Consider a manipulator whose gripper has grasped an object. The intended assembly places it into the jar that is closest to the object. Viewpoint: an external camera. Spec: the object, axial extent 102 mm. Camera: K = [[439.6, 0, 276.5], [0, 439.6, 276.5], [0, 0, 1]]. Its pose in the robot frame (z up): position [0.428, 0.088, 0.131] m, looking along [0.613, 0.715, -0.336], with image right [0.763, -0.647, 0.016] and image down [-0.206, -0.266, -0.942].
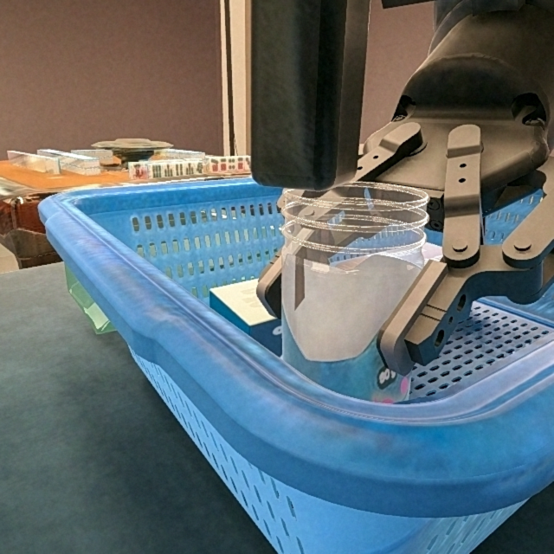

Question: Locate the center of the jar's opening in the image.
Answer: (354, 191)
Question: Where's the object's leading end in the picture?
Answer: (305, 184)
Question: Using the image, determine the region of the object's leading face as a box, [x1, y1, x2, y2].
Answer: [251, 177, 354, 194]
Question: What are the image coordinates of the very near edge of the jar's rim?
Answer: (358, 203)
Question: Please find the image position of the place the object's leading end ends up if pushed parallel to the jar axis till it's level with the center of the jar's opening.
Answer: (305, 191)
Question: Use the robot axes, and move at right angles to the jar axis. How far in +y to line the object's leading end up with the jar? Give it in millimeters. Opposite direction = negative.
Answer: -10.7
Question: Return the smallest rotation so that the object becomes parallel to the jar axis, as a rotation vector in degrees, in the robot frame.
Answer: [0, 0, 0]
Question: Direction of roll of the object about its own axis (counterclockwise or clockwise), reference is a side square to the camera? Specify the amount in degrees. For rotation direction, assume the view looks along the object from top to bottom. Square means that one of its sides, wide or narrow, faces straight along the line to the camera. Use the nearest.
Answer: clockwise, 23°
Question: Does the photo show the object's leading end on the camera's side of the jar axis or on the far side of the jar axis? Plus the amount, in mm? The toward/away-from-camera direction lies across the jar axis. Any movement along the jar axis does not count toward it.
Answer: Hard to tell from this view: somewhere between 10.0 mm to the camera's side and 0.0 mm. I'd look again from closer, or from another side.
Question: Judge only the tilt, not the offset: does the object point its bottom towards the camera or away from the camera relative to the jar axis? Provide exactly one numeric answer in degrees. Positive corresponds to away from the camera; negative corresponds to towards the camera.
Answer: 0
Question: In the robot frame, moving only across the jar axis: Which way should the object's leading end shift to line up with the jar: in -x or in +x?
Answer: +x
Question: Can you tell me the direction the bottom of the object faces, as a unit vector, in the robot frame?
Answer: [0.00, 0.01, -1.00]
